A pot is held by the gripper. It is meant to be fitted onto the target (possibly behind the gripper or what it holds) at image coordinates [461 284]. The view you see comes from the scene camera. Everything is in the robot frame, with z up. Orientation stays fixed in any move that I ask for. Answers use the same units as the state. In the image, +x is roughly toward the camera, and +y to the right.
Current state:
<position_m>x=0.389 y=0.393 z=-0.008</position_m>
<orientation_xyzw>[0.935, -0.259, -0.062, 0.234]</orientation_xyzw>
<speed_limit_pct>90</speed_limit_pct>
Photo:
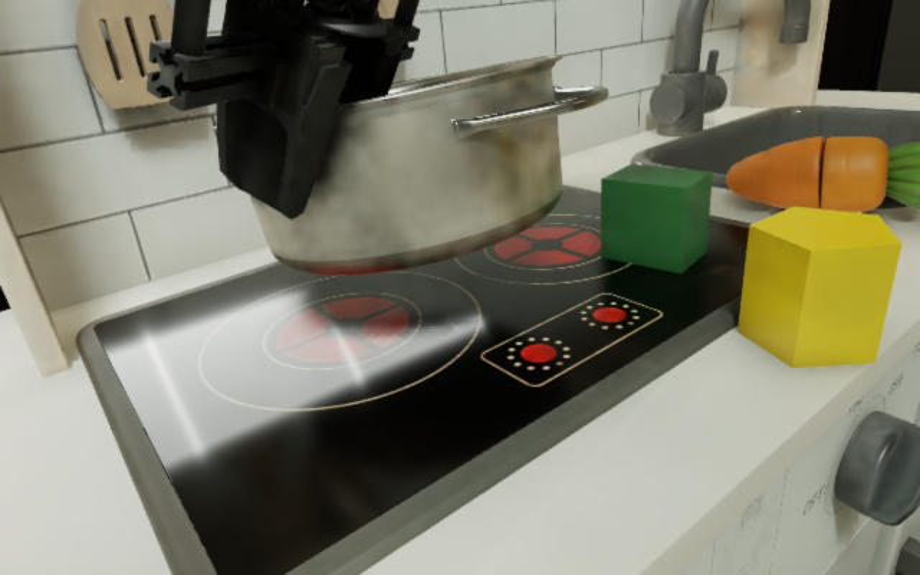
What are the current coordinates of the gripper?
x=0.389 y=0.393 z=-0.008

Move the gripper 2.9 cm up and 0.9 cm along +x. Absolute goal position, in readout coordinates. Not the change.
x=0.398 y=0.393 z=0.021
